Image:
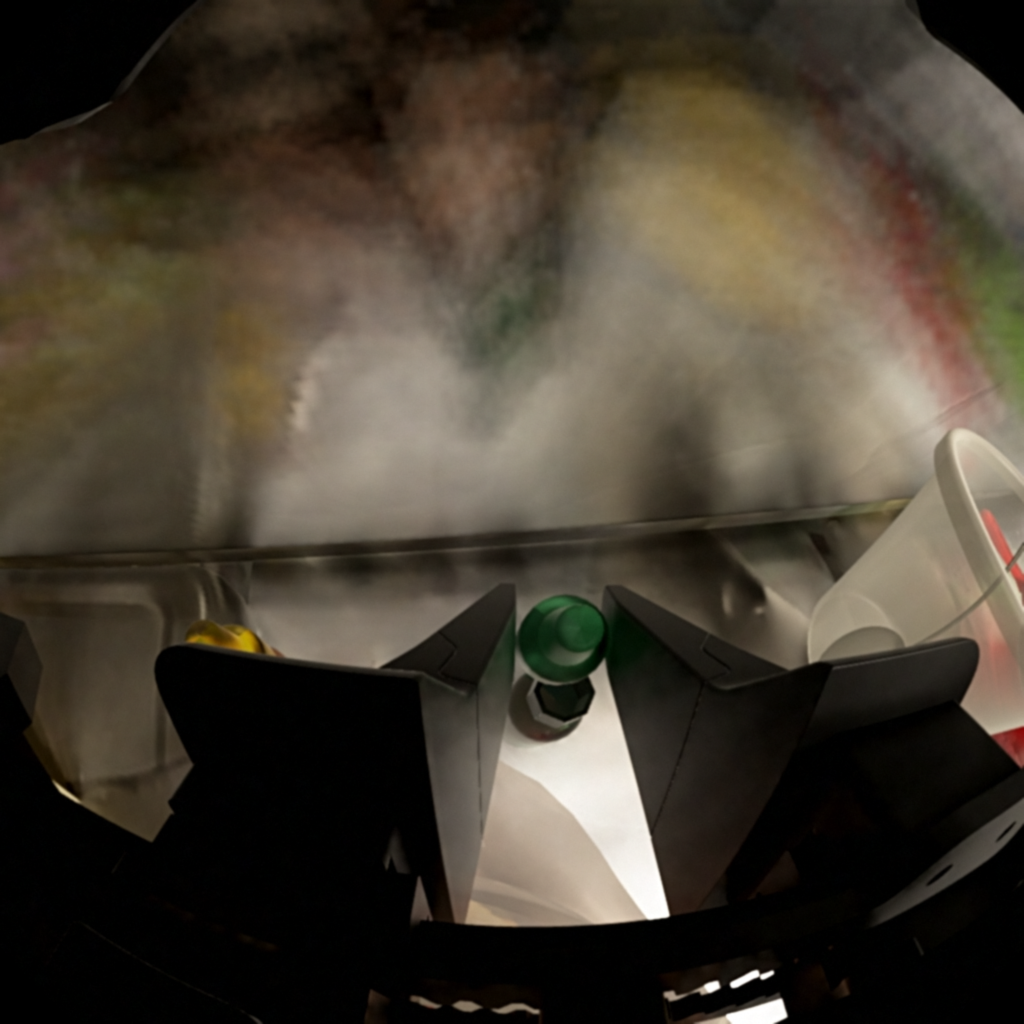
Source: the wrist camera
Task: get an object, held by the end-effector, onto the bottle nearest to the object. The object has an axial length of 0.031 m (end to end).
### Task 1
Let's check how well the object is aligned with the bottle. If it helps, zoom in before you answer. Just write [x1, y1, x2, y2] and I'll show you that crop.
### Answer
[390, 510, 660, 780]
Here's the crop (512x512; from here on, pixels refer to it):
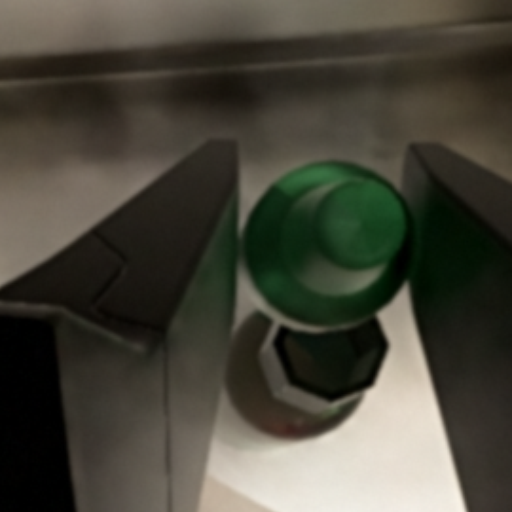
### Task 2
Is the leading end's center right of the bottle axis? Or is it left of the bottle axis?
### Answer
Left
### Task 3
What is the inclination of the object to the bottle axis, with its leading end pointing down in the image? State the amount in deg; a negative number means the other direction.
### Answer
-11.1
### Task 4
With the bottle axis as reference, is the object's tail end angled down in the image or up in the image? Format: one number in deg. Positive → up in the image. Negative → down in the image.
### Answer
-11.1
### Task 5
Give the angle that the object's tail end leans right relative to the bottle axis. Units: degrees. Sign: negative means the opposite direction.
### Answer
-7.9
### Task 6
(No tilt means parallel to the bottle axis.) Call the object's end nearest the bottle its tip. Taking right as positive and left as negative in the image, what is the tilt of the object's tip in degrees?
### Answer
7.9°
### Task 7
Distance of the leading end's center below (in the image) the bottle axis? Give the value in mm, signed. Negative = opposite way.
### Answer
-10.4
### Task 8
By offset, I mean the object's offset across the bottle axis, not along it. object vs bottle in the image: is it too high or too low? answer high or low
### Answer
high
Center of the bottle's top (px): (331, 343)
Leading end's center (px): (317, 253)
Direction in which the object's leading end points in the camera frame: [0.01, 0.38, 0.92]
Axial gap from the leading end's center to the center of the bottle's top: 7.5 mm
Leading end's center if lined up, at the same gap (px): (345, 332)
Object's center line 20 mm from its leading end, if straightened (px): (358, 198)
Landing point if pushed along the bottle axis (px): (304, 269)
